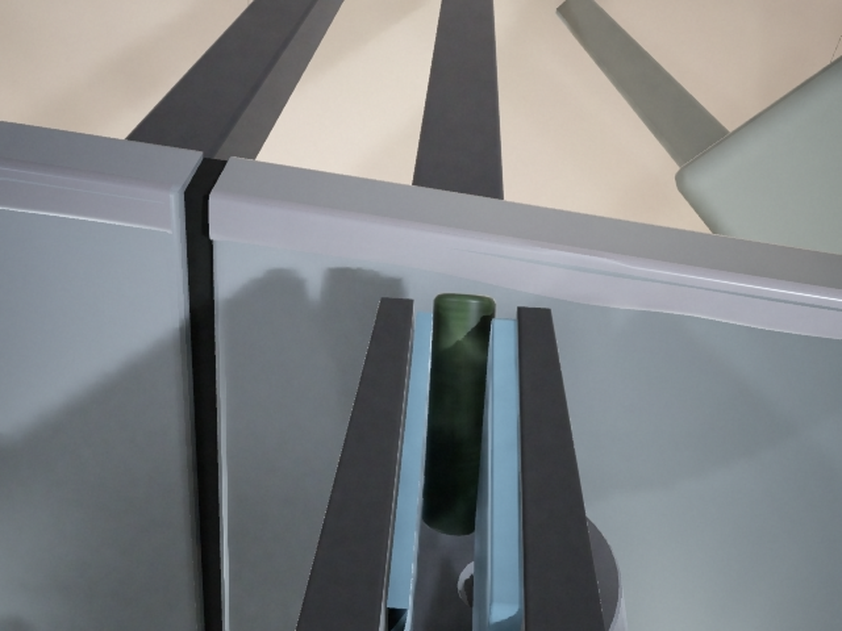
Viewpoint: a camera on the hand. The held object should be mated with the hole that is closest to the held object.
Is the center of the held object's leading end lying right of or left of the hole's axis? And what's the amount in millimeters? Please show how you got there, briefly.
Leading end at [450, 529], hole at [490, 582]
Gap along the axis ≈ 8.9 mm
Pushed straight in, it lands at [462, 569]
Its miss has a component of 23.5 px left
Scale that way ≈ 6.94 px/mm
Offset = 23.5 / 6.94 = 3.4 mm
=> left, 3.4 mm
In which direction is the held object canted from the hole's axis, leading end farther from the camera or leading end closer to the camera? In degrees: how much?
closer, 17°
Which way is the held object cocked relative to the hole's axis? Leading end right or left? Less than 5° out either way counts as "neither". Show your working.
Leading end at [450, 529]
30 mm back along its center line: [464, 322]
If it were straight, that would be at [400, 362]
The difference has a component of 73.8 px right
At about 8.02 px/mm, that's 73.8 / 8.02 = 9.2 mm
Its rear end leans asin(9.2 / 30) = 18° that way, so its leading end points left
=> left
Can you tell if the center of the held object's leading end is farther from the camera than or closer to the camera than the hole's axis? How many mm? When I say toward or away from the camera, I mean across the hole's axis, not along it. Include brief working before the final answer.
Leading end at [450, 529], hole at [490, 582]
Gap along the axis ≈ 8.9 mm
Pushed straight in, it lands at [462, 569]
Its miss has a component of 20.6 px farther from the camera
Scale that way ≈ 5.72 px/mm
Offset = 20.6 / 5.72 = 3.6 mm
=> farther, 3.6 mm
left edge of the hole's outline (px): [457, 592]
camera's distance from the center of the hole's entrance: 12.1 cm
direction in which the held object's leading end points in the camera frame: [-0.05, 0.96, 0.26]
